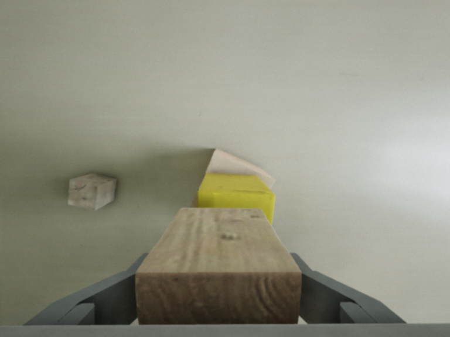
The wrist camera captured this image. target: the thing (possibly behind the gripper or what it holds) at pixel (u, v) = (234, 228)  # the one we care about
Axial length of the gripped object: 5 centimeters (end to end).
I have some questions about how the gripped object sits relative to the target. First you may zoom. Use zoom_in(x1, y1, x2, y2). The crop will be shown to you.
zoom_in(90, 77, 350, 337)
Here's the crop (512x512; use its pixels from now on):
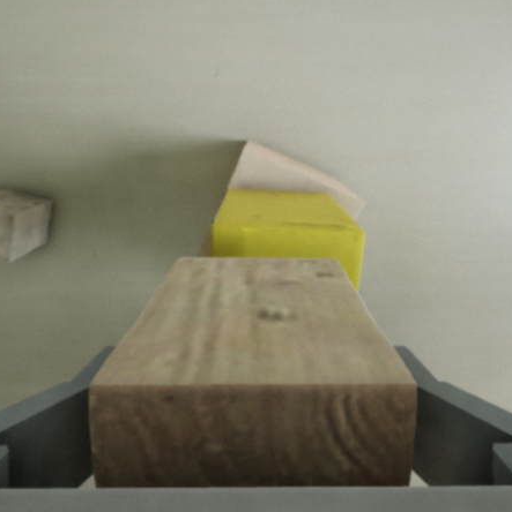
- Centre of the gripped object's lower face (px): [257, 329]
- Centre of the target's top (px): [284, 298]
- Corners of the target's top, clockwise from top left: [210, 224], [367, 231], [350, 363], [208, 359]
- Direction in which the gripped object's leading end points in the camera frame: [-0.02, -0.12, 0.99]
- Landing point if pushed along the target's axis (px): [258, 291]
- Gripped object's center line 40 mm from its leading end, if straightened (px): [255, 471]
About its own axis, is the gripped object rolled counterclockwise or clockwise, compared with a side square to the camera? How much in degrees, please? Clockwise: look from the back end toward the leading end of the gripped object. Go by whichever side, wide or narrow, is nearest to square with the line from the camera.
Counterclockwise, 1°
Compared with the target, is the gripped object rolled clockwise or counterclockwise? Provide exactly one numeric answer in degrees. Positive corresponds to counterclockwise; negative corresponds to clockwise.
2
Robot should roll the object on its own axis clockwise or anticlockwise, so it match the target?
clockwise
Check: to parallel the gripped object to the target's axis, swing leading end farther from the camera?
No
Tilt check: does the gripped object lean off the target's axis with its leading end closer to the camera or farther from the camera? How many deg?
Farther, 4°
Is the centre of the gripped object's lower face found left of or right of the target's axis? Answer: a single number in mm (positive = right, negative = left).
-10.4
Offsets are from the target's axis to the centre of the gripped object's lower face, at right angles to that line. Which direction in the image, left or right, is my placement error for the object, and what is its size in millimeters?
Left, 10.4 mm
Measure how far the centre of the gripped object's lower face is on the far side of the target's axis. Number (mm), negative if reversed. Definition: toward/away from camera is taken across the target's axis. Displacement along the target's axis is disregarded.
-3.5
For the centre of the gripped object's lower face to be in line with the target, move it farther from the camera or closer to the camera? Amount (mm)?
Farther, 3.5 mm
